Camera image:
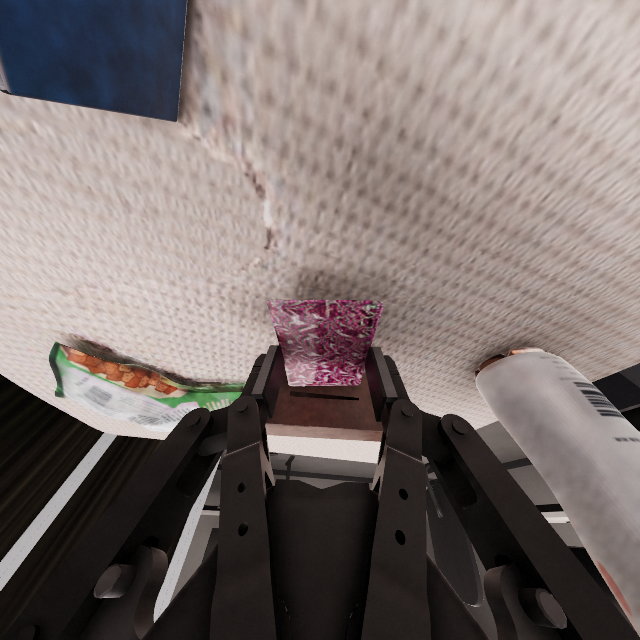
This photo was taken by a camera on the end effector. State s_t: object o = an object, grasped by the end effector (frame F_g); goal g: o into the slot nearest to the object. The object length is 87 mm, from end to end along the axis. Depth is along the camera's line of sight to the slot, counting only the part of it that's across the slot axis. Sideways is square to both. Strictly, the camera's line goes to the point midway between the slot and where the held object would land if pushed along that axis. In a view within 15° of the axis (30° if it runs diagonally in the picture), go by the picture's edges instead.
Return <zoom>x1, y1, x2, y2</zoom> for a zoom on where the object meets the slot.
<zoom>230, 230, 420, 420</zoom>
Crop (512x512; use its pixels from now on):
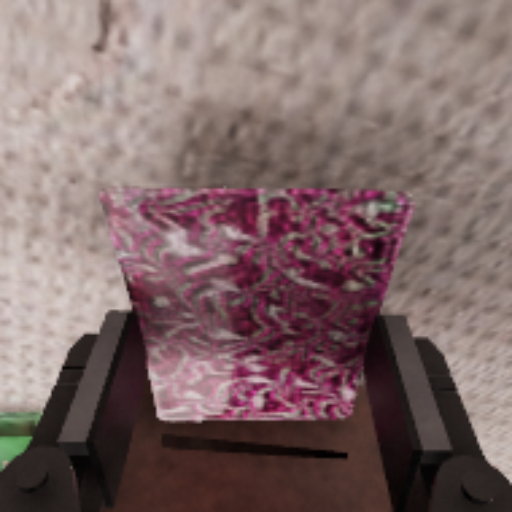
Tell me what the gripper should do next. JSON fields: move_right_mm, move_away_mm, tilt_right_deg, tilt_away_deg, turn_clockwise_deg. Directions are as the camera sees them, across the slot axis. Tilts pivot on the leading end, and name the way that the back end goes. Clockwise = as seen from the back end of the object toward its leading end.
{"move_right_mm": 4.3, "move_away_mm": -1.0, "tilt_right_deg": 10, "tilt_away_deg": 7, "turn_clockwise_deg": 0}
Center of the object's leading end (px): (254, 419)
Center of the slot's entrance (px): (256, 450)
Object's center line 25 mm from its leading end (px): (254, 375)
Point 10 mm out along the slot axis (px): (263, 434)
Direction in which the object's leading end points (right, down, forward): [0.02, 0.72, 0.70]
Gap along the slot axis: 13.7 mm
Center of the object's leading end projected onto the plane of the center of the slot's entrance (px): (245, 441)
